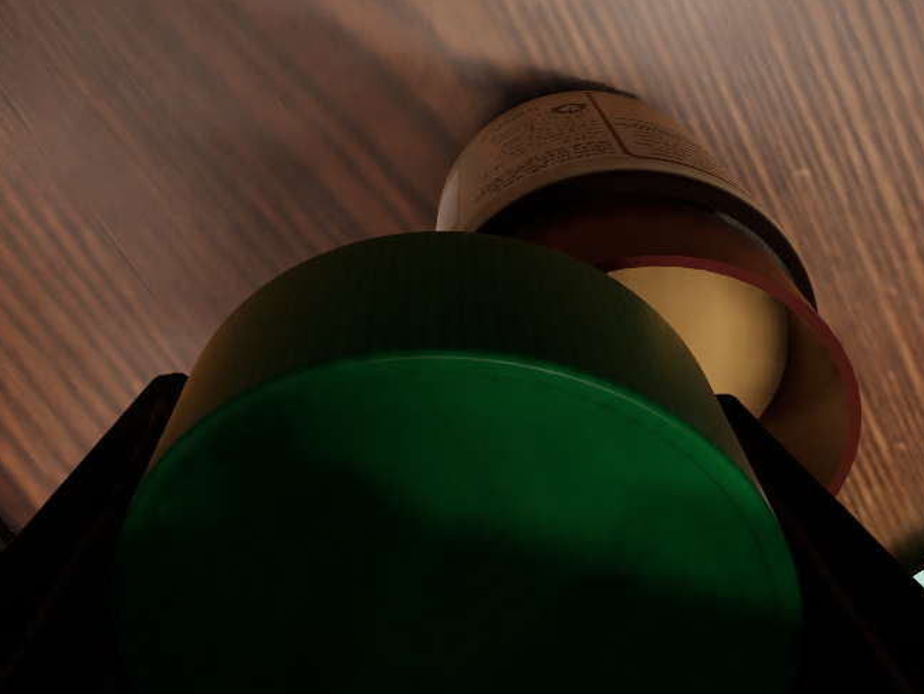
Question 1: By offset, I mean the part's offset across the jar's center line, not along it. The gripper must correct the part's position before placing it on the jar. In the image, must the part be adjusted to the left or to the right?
To the right

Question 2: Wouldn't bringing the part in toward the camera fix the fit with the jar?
No

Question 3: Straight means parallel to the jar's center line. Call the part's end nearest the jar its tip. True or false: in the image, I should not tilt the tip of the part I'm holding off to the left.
True
